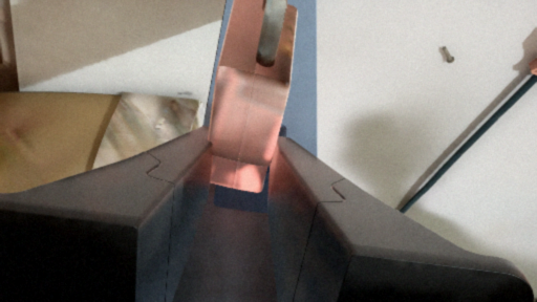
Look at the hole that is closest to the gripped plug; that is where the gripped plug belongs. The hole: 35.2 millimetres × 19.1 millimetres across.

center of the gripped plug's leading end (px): [238, 161]
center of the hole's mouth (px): [252, 162]
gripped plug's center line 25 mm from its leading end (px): [251, 94]
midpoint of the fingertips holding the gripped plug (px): [250, 144]
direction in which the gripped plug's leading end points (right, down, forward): [-0.17, 0.67, 0.72]
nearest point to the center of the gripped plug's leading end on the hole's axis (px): [255, 151]
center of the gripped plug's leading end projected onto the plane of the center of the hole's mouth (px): [235, 172]
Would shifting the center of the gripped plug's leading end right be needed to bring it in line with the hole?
yes
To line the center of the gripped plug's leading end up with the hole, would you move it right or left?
right
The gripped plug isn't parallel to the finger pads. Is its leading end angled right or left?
left
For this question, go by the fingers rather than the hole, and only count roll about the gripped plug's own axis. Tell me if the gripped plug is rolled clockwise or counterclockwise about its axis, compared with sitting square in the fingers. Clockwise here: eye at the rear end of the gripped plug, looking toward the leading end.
clockwise
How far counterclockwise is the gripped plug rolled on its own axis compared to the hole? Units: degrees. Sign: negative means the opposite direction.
-2
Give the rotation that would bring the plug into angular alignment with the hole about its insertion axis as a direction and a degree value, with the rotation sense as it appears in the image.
anticlockwise 2 deg
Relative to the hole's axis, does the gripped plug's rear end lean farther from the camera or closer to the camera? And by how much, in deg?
0°
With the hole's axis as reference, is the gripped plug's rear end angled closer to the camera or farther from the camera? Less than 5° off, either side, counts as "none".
none
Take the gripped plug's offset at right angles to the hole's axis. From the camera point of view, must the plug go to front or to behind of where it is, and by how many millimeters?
To behind, 5 mm
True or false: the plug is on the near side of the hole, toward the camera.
True
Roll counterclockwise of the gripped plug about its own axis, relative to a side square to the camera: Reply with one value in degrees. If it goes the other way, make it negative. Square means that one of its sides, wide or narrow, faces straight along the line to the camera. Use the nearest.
1
